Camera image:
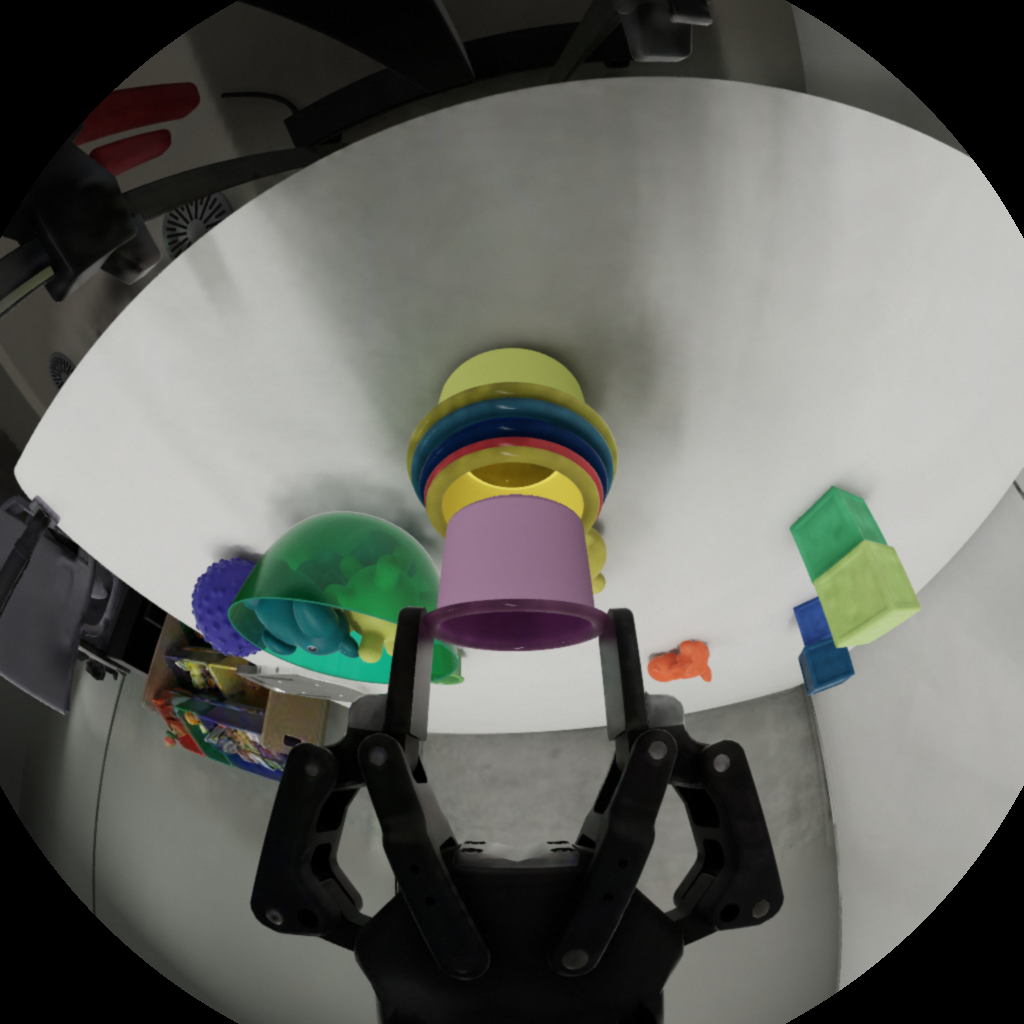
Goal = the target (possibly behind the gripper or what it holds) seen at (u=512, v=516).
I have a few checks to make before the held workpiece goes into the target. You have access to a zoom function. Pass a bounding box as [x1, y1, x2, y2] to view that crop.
[330, 410, 650, 730]
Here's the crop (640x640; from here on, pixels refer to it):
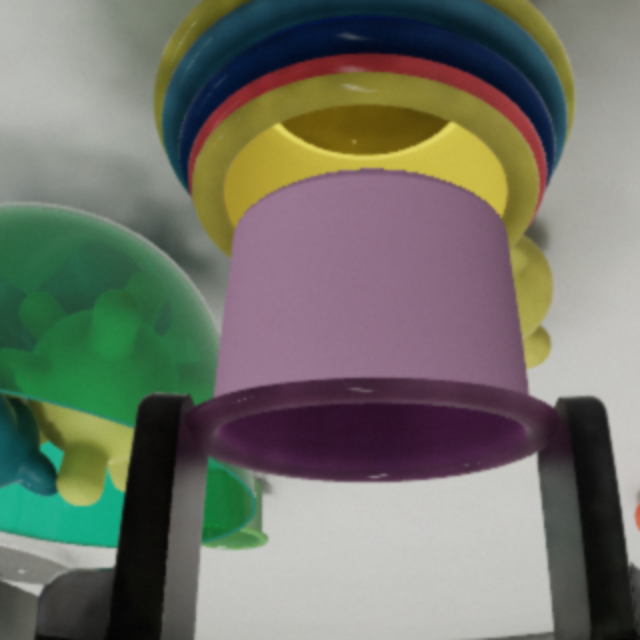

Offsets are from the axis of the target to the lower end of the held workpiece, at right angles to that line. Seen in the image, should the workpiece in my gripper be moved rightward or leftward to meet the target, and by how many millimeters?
Leftward, 0.8 mm

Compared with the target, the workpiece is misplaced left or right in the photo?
Right

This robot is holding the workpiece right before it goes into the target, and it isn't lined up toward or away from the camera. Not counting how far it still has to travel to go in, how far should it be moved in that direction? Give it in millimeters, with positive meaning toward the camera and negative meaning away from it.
-4.3 mm

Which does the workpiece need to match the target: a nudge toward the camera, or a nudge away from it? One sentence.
It needs a nudge away from the camera.

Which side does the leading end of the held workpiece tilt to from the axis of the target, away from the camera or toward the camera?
toward

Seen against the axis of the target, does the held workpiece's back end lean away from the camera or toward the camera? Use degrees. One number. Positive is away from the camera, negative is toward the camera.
8

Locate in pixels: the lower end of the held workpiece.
[370, 235]

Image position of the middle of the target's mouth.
[365, 212]

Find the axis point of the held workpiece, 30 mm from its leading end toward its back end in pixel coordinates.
[371, 398]

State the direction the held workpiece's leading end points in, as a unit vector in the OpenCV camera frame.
[0.00, -0.86, 0.51]

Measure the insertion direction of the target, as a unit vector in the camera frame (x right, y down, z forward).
[0.00, -0.78, 0.63]

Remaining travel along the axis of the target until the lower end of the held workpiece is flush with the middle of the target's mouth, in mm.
8.6 mm

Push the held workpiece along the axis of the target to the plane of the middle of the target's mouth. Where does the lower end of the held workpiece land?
[369, 197]

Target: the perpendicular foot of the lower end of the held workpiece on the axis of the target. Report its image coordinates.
[366, 249]

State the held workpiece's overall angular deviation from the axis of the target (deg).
8 degrees
